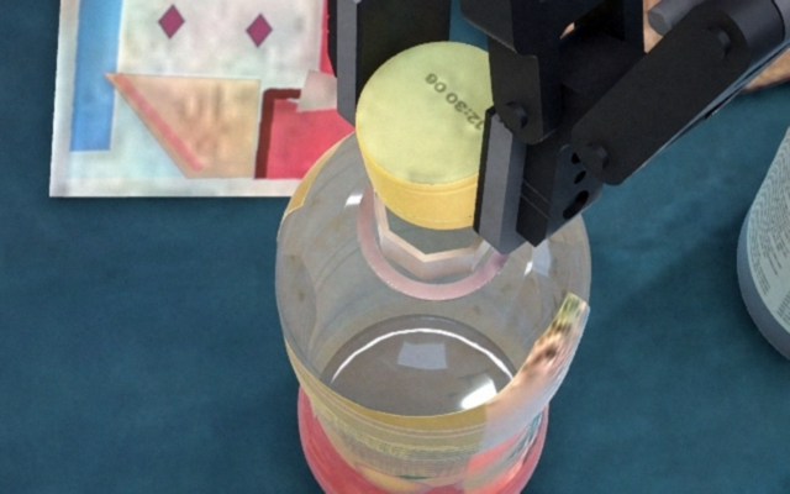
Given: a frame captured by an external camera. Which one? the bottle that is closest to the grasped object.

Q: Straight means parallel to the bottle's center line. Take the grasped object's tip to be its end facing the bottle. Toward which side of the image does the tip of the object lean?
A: Right
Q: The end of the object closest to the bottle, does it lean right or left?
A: It leans right.
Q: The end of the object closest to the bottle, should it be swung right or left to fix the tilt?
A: It should be swung left.
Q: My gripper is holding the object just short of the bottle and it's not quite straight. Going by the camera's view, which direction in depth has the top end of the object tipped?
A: Away from the camera
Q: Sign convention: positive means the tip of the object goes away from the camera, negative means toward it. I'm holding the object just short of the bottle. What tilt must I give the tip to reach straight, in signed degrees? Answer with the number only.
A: 10
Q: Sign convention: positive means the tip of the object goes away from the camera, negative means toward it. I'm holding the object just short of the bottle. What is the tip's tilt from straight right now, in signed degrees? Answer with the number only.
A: -10
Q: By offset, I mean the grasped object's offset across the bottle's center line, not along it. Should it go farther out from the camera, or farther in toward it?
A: Farther in toward the camera, 1 mm.
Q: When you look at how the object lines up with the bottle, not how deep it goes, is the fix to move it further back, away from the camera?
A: No
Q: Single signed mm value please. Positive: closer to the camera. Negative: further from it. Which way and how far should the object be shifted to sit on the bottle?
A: 1
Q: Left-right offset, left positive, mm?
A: -2 mm
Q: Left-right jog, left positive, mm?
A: 2 mm
